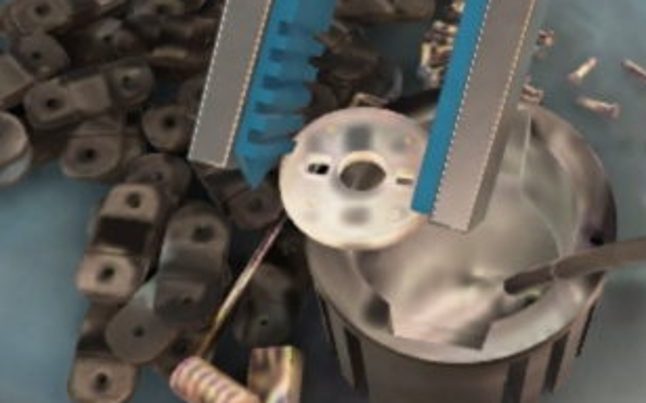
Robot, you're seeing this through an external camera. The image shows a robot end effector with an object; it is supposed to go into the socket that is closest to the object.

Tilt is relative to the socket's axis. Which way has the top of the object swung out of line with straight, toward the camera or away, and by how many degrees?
Away from the camera, 5°
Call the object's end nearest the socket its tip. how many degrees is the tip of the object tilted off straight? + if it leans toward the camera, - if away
+5°
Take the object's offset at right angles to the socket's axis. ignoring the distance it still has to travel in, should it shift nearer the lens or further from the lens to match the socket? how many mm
nearer the lens, 6 mm
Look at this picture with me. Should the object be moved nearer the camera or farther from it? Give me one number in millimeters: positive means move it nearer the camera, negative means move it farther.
+6 mm
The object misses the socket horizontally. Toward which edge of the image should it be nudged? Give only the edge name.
right
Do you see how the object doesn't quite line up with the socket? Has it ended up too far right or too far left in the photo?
It's ended up too far left.
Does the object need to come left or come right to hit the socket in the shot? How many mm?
Right, 16 mm
